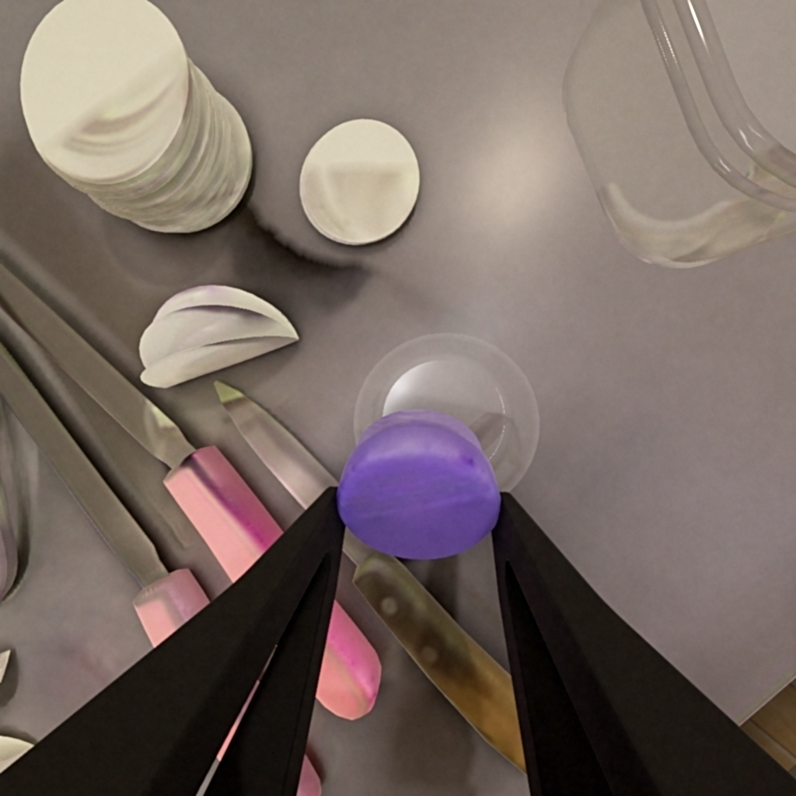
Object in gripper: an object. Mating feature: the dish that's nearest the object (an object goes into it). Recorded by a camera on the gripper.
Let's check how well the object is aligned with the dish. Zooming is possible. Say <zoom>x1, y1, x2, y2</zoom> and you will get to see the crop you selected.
<zoom>240, 270, 650, 680</zoom>
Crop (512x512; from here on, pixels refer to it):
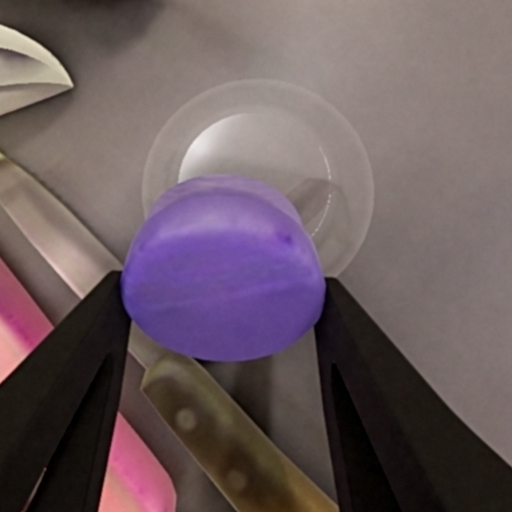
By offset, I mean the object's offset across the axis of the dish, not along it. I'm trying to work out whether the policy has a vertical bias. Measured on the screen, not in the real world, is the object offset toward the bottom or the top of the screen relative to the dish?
Bottom
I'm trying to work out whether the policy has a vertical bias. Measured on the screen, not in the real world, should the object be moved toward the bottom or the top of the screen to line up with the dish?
Top
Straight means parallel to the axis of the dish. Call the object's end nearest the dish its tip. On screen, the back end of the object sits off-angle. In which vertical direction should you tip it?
Up
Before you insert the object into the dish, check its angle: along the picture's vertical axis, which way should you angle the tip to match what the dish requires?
Down
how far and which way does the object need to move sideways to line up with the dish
8.2 mm right
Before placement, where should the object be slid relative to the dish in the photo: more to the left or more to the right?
It should be slid more to the right.
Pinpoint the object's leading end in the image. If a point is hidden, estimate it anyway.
[222, 239]
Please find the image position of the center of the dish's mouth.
[255, 194]
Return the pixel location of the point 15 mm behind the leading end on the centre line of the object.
[221, 289]
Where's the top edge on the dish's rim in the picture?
[256, 85]
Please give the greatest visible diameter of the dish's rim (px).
218 px
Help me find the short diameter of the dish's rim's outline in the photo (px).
212 px
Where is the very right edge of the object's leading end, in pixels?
[303, 241]
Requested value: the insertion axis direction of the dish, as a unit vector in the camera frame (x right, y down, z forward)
[0.09, -0.06, 0.99]
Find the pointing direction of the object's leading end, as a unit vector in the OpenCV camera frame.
[0.08, -0.51, 0.86]
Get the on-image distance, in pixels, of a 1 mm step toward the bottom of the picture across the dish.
3.8
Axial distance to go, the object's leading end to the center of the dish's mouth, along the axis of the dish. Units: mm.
Unclear from nearly end-on: roughly 9 to 21 mm. A look from the side would settle it.
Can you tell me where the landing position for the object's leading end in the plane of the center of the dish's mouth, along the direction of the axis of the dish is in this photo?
[223, 228]
